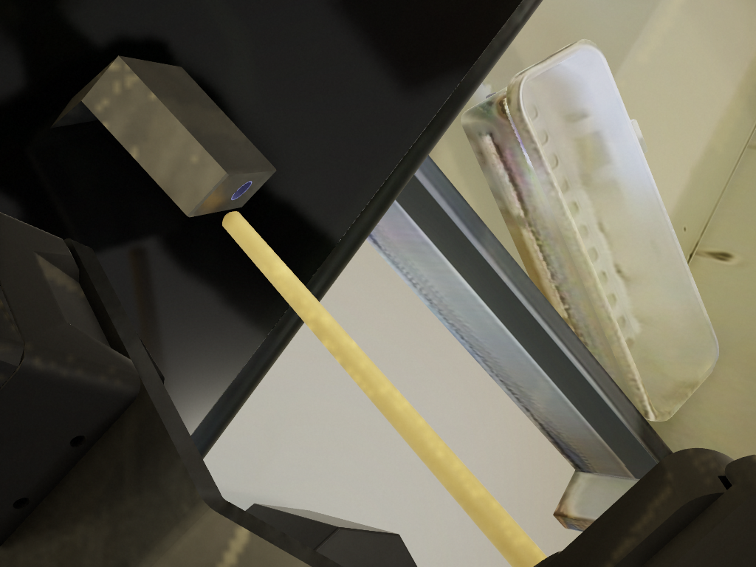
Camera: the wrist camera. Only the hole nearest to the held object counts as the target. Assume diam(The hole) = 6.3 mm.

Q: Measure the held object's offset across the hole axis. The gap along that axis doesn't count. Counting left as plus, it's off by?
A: 7 mm

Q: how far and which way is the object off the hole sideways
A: 7 mm left

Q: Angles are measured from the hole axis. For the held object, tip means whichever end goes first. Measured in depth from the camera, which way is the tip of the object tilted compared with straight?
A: Away from the camera

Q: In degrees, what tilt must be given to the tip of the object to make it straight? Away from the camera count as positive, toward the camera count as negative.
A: -18°
